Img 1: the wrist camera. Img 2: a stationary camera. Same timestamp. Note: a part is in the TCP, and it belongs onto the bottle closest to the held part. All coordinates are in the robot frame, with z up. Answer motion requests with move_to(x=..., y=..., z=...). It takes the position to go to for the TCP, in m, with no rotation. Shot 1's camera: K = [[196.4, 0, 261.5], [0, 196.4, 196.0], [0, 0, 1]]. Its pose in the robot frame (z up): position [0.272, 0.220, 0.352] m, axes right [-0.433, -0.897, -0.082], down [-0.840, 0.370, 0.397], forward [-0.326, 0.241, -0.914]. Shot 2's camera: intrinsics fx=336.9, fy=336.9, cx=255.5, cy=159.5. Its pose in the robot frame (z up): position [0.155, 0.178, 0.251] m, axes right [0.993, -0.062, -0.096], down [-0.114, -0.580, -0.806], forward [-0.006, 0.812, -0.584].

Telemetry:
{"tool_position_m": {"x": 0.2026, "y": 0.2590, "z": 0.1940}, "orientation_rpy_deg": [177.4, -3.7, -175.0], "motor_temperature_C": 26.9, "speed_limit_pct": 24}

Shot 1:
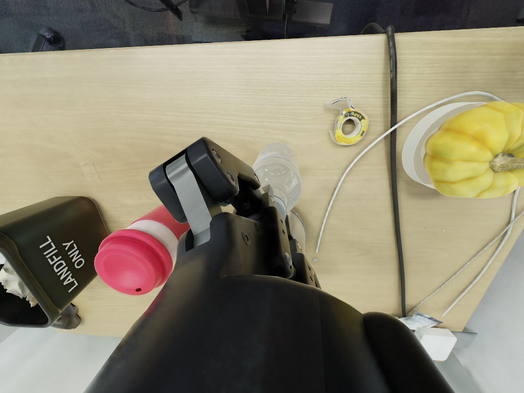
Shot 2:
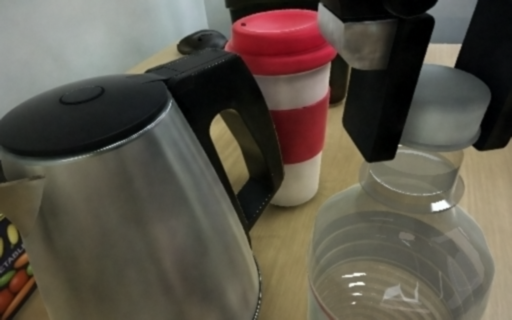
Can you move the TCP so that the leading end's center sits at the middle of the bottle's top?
move_to(x=0.2016, y=0.2570, z=0.1789)
